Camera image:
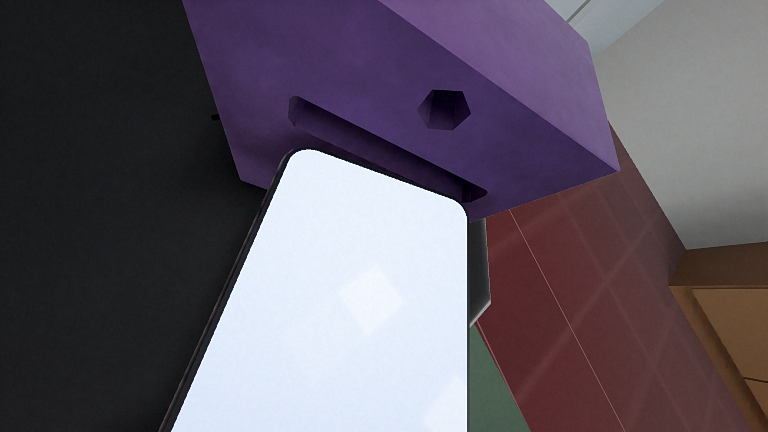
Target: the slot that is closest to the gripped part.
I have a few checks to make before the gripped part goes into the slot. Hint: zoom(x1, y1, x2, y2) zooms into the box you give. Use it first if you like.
zoom(110, 2, 540, 432)
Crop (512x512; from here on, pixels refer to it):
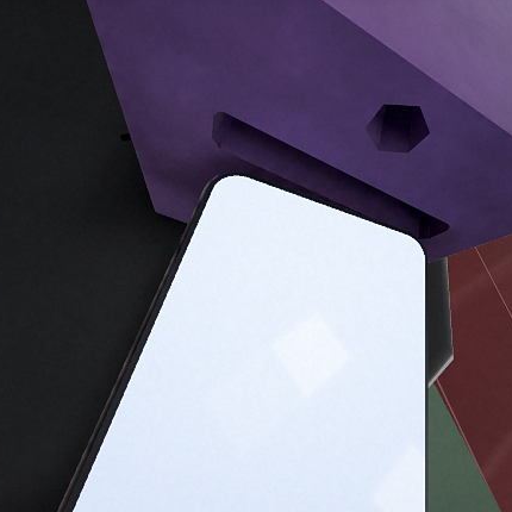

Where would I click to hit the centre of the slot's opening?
(341, 189)

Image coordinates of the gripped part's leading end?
(330, 207)

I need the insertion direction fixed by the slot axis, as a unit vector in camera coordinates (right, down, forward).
[0.20, -0.90, 0.39]

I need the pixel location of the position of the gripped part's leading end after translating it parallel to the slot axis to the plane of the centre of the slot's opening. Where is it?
(331, 200)

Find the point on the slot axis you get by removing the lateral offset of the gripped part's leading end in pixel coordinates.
(340, 196)

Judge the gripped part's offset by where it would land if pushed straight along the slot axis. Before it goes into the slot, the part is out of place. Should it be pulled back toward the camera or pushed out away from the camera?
Pulled back

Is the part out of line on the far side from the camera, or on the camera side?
On the far side from the camera, 7 mm.

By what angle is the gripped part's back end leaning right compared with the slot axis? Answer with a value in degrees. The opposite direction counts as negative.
2.2

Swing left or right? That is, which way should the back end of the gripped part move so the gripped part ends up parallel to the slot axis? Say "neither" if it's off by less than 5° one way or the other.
neither

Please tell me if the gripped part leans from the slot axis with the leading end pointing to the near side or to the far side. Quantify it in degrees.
2.4° to the far side

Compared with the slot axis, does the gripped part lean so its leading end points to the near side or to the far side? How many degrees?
2.4° to the far side

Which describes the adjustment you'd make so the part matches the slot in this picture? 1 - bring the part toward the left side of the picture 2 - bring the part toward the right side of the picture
2

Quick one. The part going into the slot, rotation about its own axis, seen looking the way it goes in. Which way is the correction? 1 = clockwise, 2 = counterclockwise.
1

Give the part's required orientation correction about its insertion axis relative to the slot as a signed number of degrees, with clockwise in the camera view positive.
4.9°

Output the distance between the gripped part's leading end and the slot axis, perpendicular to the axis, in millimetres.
7
